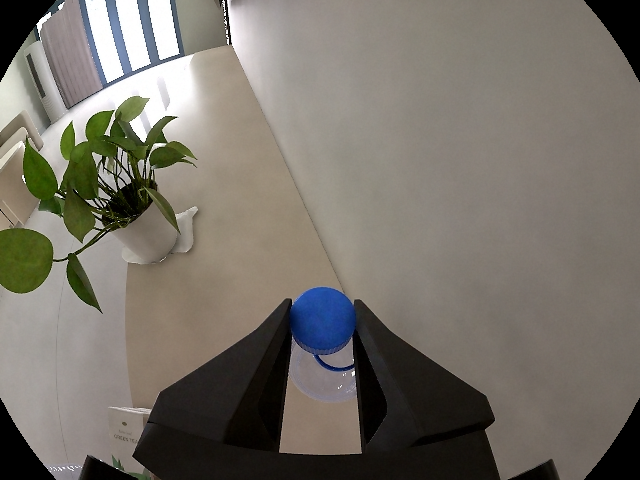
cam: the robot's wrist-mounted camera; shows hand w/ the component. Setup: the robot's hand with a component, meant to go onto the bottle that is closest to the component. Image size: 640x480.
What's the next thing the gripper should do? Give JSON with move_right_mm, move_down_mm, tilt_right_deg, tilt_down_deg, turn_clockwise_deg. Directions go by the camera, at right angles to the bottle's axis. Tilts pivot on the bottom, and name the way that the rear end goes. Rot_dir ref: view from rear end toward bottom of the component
{"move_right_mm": 9.7, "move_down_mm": 5.9, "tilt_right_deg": 1, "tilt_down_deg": 0, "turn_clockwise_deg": 0}
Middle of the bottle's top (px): (342, 339)
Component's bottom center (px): (322, 324)
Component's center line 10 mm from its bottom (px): (322, 318)
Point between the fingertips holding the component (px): (322, 308)
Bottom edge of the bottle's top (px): (342, 365)
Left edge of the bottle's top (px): (315, 339)
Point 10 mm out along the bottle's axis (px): (344, 334)
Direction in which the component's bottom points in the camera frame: [-0.01, 0.58, 0.82]
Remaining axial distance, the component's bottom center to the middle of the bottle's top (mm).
Unclear when looking along the axis: probably 1 to 14 mm. A side view would settle it.
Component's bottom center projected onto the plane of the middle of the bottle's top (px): (321, 327)
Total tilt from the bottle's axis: 1°
